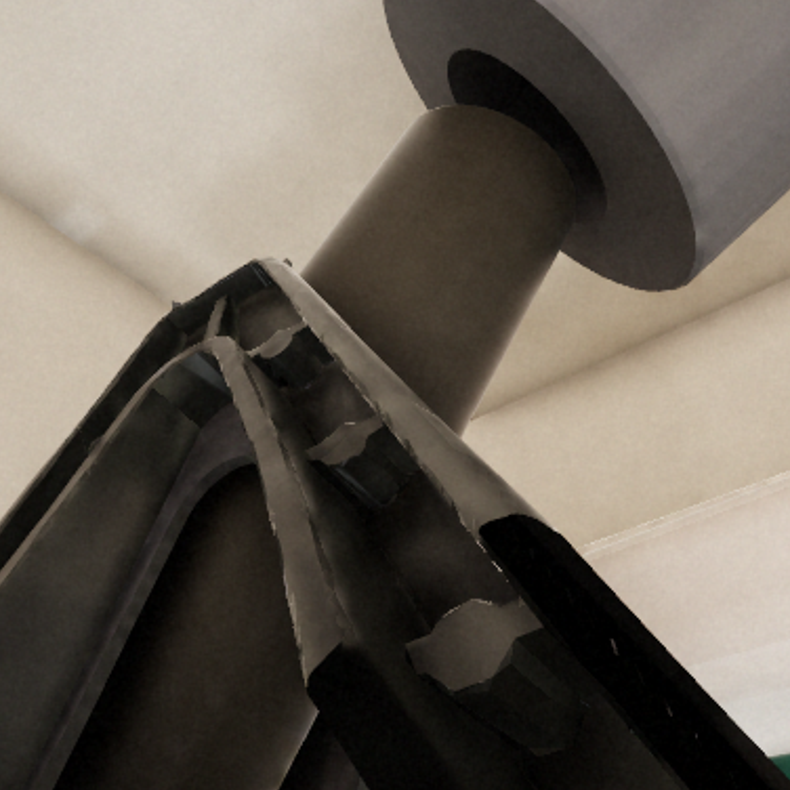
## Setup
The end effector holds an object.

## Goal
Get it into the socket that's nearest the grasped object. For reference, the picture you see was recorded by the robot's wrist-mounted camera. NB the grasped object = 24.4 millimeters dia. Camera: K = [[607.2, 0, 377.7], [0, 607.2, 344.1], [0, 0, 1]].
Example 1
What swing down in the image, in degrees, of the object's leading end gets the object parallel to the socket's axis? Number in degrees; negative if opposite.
+11.2
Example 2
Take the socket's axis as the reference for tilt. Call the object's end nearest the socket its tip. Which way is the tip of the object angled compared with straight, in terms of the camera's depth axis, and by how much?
Away from the camera, 26.9°
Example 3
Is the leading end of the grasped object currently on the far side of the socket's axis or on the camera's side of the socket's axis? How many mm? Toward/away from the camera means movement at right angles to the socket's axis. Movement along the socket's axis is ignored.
Far side, 3 mm
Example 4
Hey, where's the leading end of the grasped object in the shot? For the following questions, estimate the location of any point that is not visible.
(484, 185)
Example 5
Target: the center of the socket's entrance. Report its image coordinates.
(522, 142)
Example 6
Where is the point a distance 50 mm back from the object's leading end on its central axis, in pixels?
(265, 534)
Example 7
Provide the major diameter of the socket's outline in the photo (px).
222 px
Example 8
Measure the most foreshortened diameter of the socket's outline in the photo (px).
81 px
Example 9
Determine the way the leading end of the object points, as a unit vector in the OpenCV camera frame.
[0.49, -0.78, 0.40]
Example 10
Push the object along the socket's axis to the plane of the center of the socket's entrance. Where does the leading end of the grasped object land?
(520, 151)
